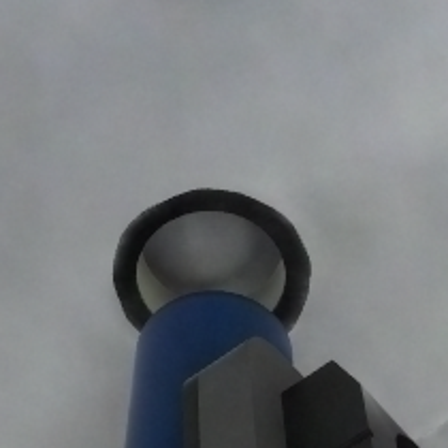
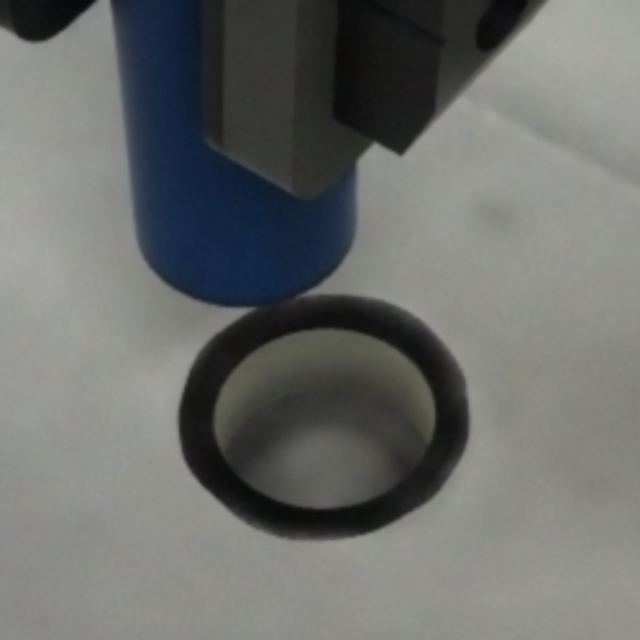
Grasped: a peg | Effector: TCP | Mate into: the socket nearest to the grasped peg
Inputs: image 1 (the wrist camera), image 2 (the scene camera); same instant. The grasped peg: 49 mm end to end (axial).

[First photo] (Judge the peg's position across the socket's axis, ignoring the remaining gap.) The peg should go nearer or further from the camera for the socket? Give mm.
Further, 5 mm.
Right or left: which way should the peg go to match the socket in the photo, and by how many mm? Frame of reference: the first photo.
Left, 1 mm
